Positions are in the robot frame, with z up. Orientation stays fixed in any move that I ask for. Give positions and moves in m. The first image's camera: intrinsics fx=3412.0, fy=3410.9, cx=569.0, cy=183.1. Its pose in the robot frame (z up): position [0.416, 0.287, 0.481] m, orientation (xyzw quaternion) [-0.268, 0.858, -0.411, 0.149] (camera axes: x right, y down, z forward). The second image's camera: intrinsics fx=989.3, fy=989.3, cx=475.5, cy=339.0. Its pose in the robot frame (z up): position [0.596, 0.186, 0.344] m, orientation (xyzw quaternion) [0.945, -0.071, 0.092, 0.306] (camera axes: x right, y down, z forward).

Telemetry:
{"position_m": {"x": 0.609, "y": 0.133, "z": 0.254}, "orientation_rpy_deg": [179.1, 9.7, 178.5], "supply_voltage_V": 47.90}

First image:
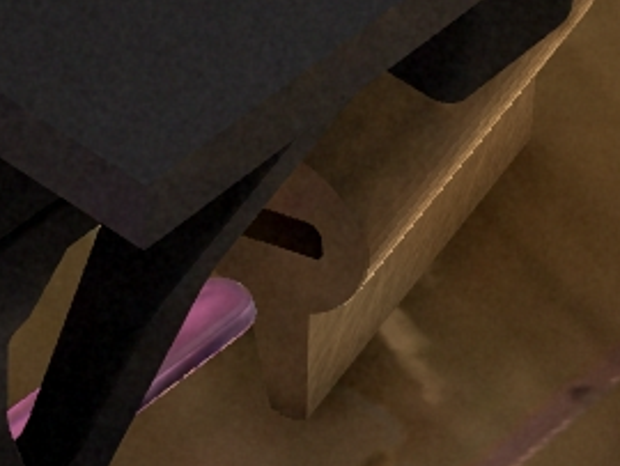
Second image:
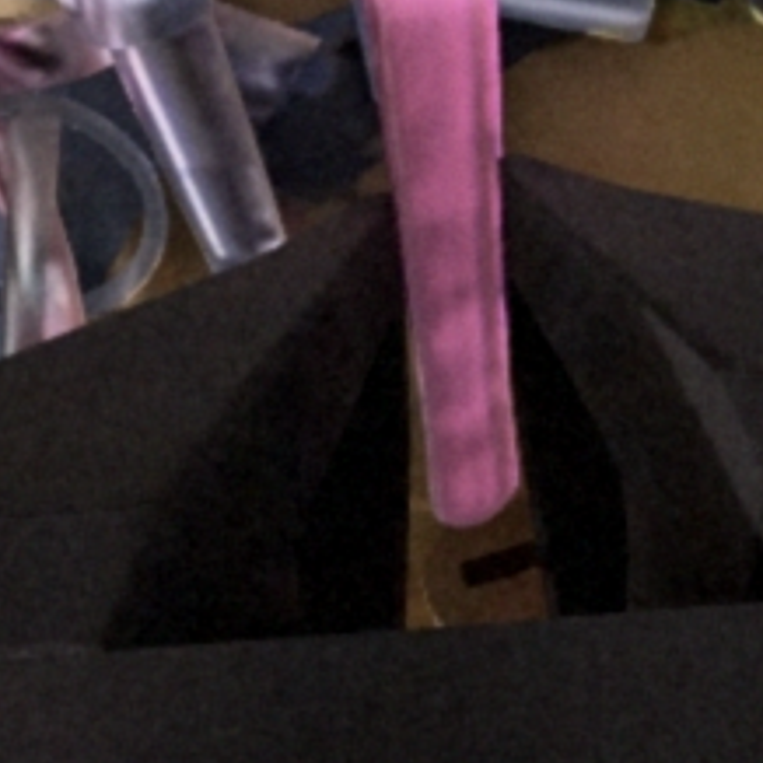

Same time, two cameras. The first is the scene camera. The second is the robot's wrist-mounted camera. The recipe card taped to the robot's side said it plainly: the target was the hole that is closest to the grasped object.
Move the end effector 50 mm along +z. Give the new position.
{"x": 0.609, "y": 0.133, "z": 0.304}

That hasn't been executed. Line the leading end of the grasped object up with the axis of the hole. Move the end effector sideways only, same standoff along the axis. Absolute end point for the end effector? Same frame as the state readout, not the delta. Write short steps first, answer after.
Now at {"x": 0.609, "y": 0.133, "z": 0.254}
Move by {"x": 0.002, "y": 0.000, "z": 0.000}
x: 0.609 + 0.002 = 0.611
y: 0.133 + 0.000 = 0.133
z: 0.254 + 0.000 = 0.254
So: {"x": 0.611, "y": 0.133, "z": 0.254}
